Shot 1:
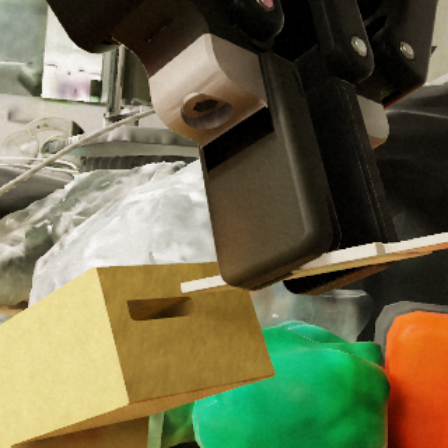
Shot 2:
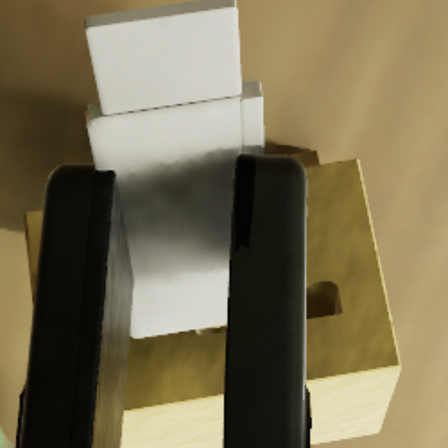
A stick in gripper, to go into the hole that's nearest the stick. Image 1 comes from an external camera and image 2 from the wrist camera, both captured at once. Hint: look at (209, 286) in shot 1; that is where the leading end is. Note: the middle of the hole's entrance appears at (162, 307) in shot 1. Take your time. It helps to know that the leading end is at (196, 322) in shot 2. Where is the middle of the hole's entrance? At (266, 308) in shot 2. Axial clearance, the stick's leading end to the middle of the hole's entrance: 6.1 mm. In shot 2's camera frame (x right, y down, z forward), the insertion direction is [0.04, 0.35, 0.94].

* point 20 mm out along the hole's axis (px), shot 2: (263, 258)
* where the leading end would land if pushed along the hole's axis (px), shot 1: (189, 296)
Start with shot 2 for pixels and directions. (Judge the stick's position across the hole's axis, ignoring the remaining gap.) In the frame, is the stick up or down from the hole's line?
It's down from the line in the frame.
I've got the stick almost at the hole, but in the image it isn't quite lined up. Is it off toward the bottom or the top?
bottom
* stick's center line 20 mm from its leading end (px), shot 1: (285, 271)
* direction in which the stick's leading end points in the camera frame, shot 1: [-0.55, 0.24, 0.80]
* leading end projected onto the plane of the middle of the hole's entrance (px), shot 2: (200, 335)
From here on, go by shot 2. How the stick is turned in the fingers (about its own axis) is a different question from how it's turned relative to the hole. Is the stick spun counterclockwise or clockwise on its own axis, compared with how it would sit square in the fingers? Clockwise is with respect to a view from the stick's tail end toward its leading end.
counterclockwise
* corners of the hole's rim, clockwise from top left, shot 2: (191, 303), (336, 279), (343, 313), (196, 337)
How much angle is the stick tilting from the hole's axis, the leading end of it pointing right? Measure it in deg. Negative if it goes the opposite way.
-1
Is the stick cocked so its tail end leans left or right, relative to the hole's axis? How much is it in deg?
right, 1 degree
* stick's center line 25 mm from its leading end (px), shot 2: (184, 210)
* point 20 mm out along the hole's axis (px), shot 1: (232, 273)
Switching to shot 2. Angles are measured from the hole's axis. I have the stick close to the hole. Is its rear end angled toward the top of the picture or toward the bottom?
Top
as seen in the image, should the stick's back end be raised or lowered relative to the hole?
it should be lowered.
